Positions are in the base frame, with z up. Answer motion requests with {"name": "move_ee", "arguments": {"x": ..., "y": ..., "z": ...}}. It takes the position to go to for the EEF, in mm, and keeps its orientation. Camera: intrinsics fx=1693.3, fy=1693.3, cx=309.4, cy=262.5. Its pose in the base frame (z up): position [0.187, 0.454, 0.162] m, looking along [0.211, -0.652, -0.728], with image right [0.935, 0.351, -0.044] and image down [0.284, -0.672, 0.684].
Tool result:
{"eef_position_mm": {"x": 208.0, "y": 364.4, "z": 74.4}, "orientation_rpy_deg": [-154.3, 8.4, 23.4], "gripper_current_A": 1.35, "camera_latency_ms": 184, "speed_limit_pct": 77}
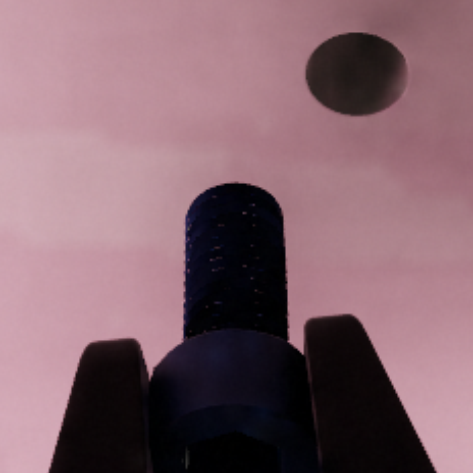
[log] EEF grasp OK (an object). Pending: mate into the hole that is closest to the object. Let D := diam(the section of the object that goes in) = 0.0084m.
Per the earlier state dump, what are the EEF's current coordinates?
{"x": 208.0, "y": 364.4, "z": 74.4}
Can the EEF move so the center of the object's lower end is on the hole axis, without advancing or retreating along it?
{"name": "move_ee", "arguments": {"x": 216.0, "y": 371.6, "z": 74.4}}
